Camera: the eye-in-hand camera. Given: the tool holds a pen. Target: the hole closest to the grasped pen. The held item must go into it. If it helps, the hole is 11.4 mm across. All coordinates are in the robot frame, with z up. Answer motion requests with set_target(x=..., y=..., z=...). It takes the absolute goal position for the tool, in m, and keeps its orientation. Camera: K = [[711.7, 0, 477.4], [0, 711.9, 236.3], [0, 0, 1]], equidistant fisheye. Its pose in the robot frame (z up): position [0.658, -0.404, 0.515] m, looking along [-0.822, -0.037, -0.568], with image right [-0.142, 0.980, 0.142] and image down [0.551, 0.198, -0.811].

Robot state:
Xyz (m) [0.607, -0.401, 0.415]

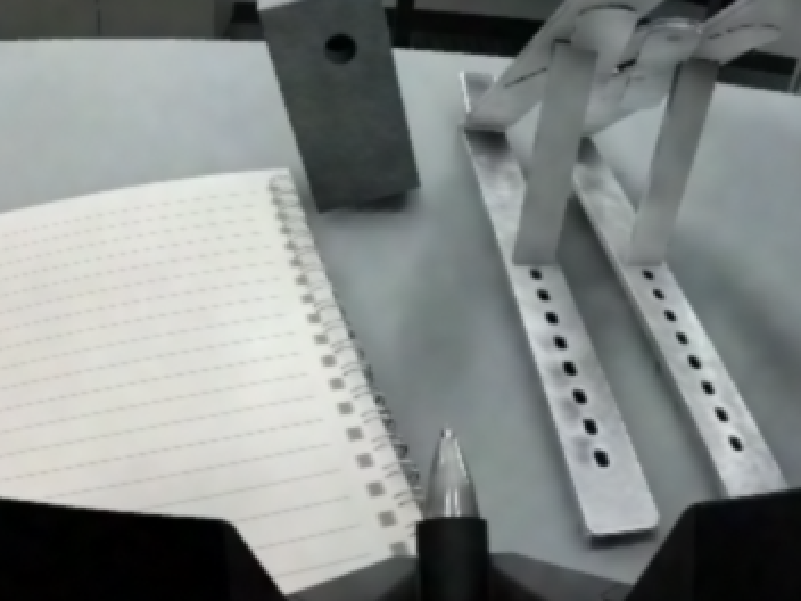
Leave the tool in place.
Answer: set_target(x=0.607, y=-0.401, z=0.415)
